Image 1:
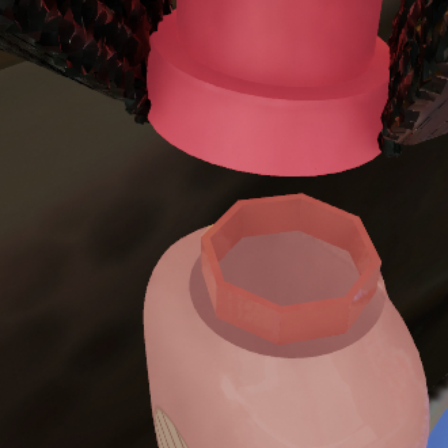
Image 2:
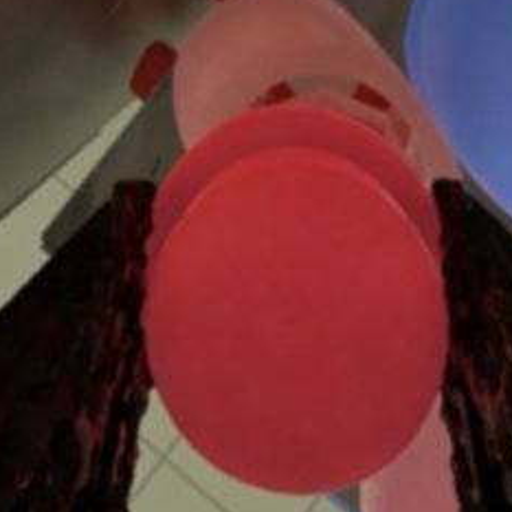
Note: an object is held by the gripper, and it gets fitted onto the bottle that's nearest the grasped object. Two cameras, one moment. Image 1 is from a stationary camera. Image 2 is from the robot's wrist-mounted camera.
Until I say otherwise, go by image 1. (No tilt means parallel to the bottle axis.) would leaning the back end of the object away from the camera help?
no
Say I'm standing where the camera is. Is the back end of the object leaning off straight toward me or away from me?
Away
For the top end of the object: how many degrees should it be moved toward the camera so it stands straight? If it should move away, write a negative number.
+7°
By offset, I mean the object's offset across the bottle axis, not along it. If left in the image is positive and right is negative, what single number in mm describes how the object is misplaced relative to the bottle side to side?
+5 mm
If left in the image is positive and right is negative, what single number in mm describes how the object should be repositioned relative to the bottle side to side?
-5 mm
